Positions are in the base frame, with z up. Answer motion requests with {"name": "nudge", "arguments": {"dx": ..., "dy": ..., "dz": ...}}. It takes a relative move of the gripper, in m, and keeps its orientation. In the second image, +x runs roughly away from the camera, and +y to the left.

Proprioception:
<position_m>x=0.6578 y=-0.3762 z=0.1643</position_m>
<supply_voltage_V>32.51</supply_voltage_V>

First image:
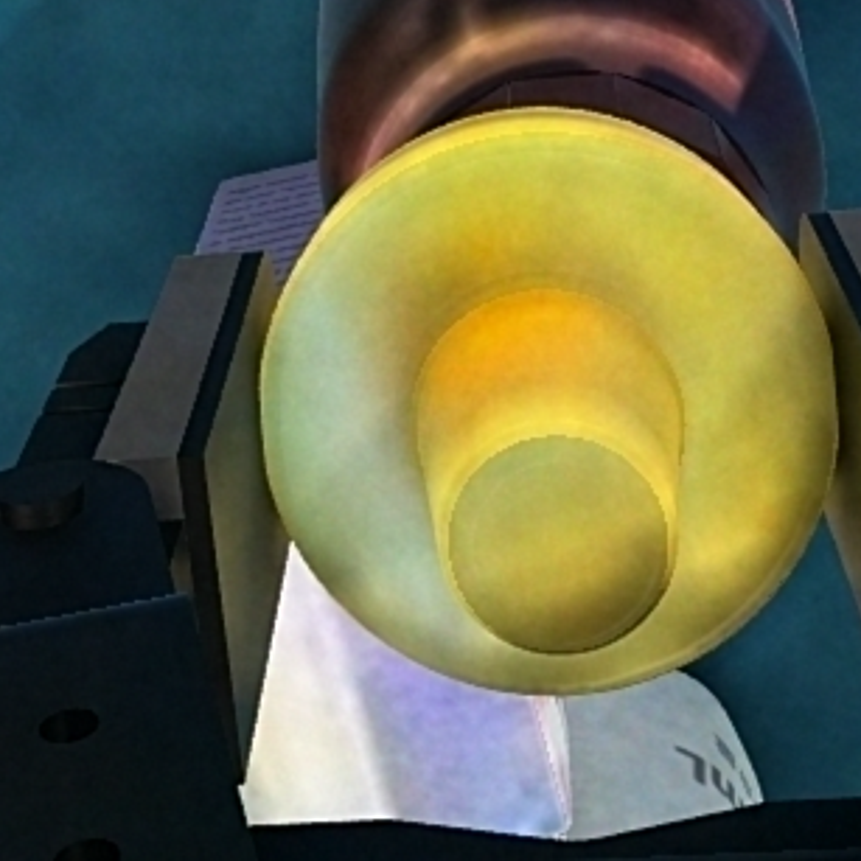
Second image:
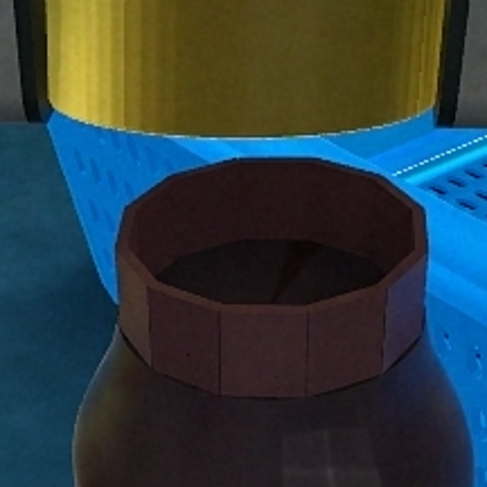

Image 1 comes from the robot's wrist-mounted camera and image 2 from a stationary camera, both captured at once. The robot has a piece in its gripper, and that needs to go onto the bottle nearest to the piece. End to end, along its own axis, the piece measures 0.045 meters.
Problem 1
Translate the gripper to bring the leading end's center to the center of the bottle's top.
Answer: {"name": "nudge", "arguments": {"dx": -0.0025, "dy": -0.0031, "dz": -0.0148}}
